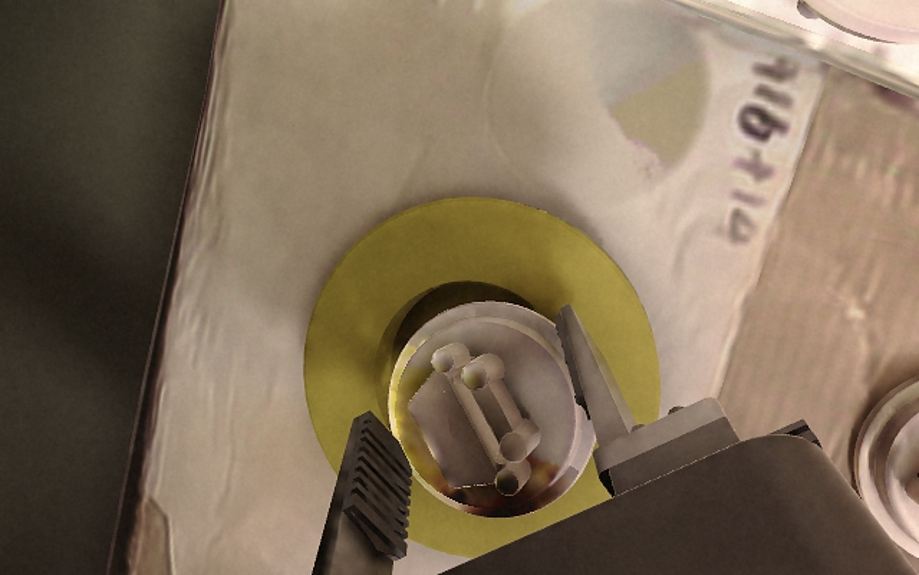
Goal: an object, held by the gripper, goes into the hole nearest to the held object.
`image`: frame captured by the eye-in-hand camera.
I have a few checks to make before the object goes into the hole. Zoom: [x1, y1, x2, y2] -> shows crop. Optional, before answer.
[310, 165, 720, 575]
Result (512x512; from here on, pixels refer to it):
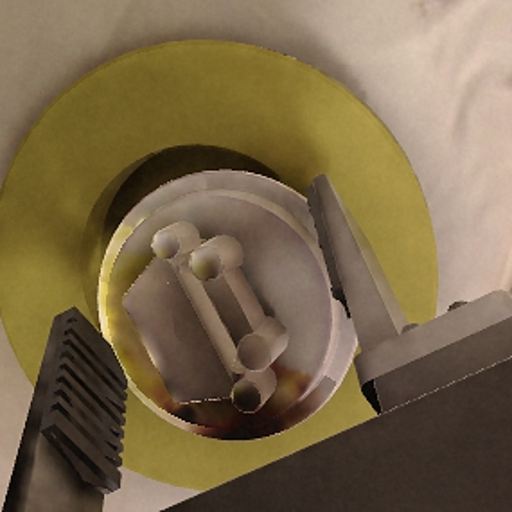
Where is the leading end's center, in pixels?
[226, 302]
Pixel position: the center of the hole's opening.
[198, 271]
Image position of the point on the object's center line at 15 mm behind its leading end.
[211, 314]
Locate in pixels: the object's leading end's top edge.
[229, 169]
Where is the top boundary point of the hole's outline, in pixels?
[198, 144]
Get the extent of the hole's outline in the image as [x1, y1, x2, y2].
[79, 144, 326, 394]
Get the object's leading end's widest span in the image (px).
270
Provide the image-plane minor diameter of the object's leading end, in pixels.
252
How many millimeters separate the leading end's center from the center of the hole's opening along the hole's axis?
19.6 mm
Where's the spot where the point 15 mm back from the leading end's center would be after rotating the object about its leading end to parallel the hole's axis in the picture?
[213, 319]
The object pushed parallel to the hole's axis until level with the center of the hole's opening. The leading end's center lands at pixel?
[241, 283]
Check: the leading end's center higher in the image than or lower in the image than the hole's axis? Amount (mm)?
2.9 mm lower
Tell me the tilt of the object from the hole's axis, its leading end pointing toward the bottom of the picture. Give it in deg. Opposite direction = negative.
4
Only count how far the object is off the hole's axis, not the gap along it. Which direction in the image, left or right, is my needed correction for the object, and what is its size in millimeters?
Left, 12.3 mm
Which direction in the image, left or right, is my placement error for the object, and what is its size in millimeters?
Right, 12.3 mm
